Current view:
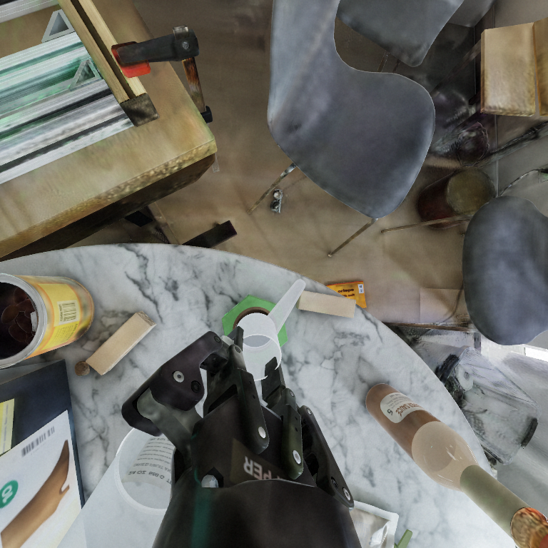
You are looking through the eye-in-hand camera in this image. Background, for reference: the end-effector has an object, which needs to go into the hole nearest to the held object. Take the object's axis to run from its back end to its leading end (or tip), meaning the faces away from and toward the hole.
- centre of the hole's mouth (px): (255, 329)
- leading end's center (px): (255, 331)
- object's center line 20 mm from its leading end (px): (256, 340)
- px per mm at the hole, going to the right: 0.9
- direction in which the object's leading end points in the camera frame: [-0.09, -0.23, 0.97]
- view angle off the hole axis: 12°
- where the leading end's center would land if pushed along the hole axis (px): (255, 329)
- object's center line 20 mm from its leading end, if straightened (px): (256, 335)
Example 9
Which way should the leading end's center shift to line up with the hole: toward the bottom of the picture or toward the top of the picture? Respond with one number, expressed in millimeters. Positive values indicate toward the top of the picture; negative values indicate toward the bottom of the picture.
-0.4
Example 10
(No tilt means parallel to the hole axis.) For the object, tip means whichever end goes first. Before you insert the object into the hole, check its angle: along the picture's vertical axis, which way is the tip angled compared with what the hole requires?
Up
